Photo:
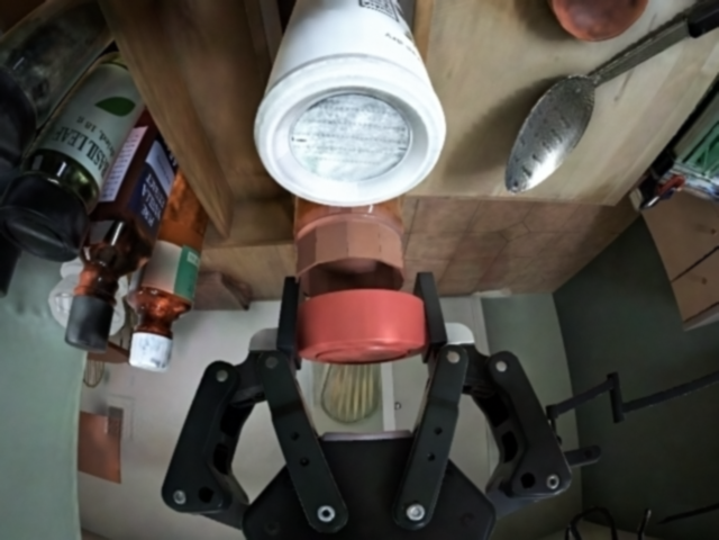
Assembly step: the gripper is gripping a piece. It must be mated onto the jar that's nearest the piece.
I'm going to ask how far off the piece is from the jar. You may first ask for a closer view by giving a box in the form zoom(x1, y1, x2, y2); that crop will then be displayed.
zoom(260, 210, 480, 430)
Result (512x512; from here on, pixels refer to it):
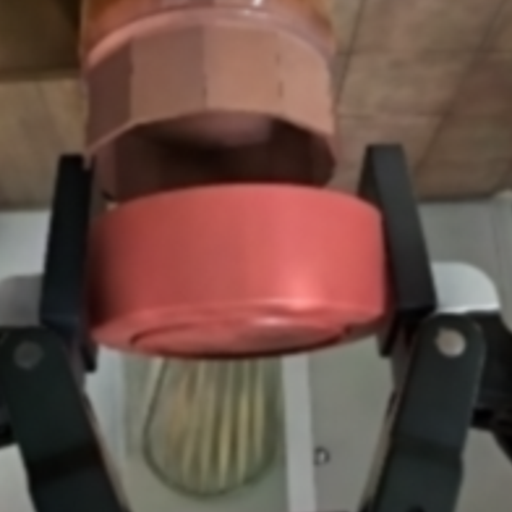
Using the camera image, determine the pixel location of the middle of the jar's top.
[212, 171]
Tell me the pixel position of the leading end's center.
[234, 236]
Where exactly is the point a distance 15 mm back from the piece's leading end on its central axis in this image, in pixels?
[238, 314]
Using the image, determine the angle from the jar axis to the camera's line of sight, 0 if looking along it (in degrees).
66.0
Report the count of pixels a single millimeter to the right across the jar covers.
5.3
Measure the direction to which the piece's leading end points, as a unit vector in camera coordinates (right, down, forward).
[-0.04, -0.91, 0.41]
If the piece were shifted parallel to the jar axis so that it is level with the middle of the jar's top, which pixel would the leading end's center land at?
[231, 180]
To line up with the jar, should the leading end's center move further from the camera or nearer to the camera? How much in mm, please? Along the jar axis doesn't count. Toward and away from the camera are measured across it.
5 mm nearer
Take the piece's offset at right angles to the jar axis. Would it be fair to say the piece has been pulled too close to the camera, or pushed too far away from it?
pushed
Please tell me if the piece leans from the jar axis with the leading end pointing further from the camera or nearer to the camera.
nearer
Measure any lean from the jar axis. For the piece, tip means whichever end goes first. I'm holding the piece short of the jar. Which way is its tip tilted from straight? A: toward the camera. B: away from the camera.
A
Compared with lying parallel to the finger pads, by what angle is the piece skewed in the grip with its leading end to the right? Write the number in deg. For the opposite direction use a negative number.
-0.6
